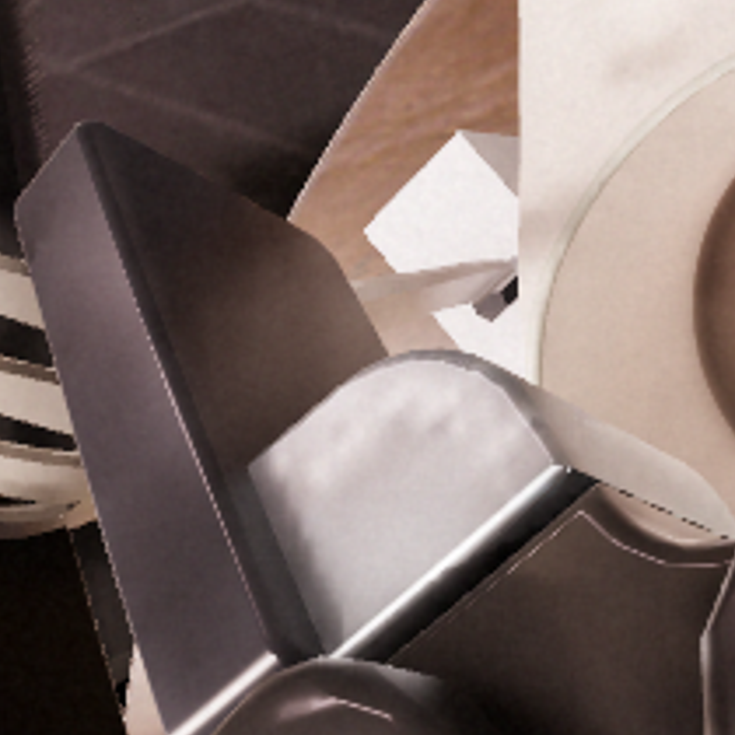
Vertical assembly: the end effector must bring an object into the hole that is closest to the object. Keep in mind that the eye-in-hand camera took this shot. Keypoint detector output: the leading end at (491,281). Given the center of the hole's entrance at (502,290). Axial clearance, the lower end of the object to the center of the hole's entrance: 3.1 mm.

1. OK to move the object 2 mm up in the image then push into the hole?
Not yet. That move goes the wrong way. Swing the object's tail end 8° away from the camera, pivoting on its leading end. Move the object 2 mm down in the image. Then guide it straight in.

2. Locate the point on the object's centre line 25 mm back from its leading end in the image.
(454,291)

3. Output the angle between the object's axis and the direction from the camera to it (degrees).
13

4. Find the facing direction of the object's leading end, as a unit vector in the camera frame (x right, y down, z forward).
[0.37, -0.07, 0.93]

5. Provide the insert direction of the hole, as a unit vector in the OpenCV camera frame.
[0.49, -0.08, 0.87]

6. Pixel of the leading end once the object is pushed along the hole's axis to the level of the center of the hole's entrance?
(498,280)

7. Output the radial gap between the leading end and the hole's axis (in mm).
2
